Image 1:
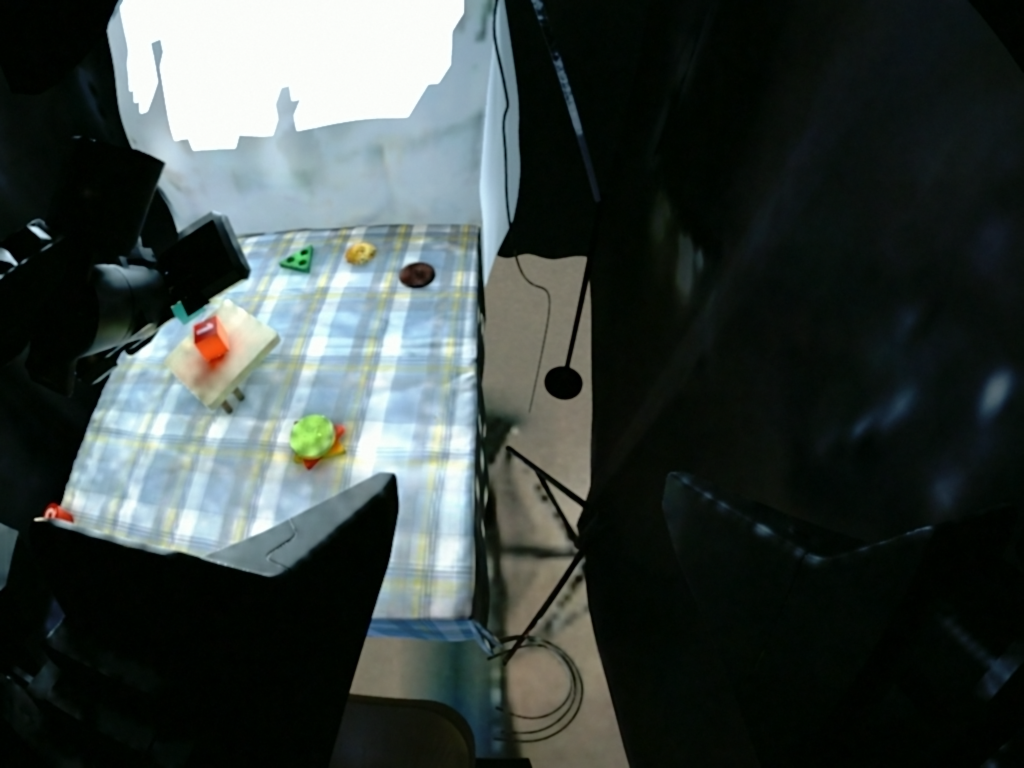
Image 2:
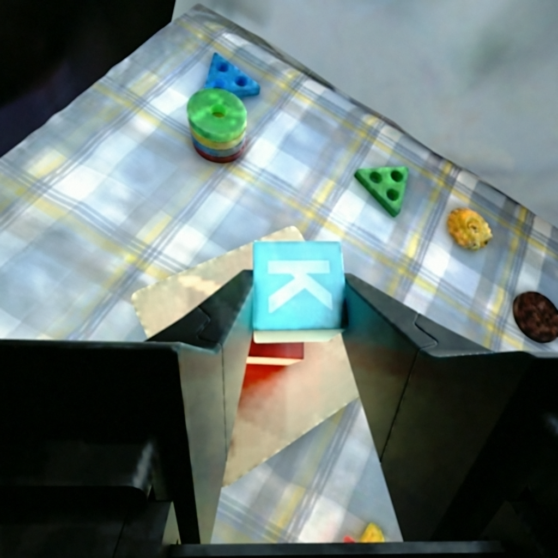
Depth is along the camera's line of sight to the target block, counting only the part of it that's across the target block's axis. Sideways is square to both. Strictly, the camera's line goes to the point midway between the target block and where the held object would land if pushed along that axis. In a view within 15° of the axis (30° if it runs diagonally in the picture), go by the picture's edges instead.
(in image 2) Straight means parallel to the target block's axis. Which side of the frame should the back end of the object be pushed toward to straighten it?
Right
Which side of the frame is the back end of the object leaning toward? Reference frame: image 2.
Left
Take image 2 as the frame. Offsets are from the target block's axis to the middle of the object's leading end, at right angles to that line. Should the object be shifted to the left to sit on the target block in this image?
Yes
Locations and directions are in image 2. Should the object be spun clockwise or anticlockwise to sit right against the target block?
clockwise
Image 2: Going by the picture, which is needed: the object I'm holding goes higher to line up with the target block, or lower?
lower
